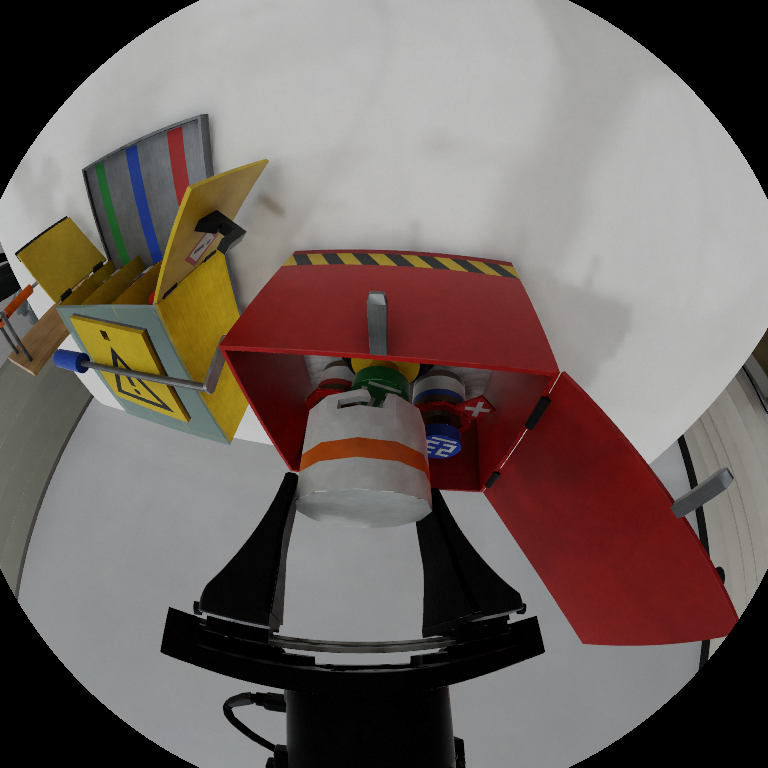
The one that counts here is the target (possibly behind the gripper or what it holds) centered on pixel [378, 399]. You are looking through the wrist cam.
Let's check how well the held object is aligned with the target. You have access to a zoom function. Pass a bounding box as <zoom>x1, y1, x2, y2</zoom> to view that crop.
<zoom>260, 360, 450, 550</zoom>
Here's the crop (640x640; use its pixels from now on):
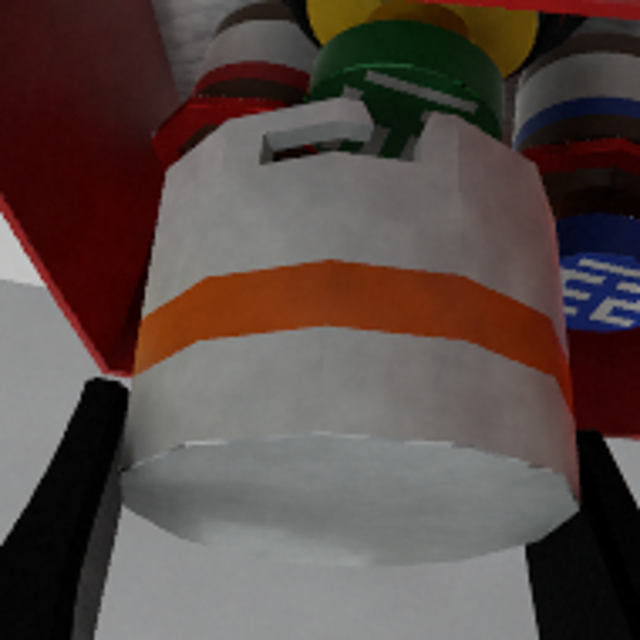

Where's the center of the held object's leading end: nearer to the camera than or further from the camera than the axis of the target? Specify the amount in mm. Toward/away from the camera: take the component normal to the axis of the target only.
8 mm further

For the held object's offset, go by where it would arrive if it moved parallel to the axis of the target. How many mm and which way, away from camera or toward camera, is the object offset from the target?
8 mm away from the camera.
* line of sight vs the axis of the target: 52.2 degrees
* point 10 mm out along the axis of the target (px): (391, 182)
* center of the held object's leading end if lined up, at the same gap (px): (387, 203)
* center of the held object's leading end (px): (356, 225)
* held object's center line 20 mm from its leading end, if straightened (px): (334, 334)

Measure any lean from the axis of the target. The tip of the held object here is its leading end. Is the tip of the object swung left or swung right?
It's swung left.

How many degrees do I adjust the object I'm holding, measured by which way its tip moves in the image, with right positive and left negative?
7.7°

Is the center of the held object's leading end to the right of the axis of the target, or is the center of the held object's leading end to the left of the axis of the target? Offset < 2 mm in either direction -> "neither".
left

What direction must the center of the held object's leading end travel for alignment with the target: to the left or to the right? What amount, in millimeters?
4 mm right
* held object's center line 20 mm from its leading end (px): (352, 336)
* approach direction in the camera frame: [0.13, -0.74, 0.66]
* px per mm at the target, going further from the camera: 3.8
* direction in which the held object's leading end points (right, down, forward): [-0.01, -0.75, 0.66]
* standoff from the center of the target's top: 14 mm
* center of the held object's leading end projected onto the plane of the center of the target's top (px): (370, 157)
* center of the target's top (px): (400, 133)
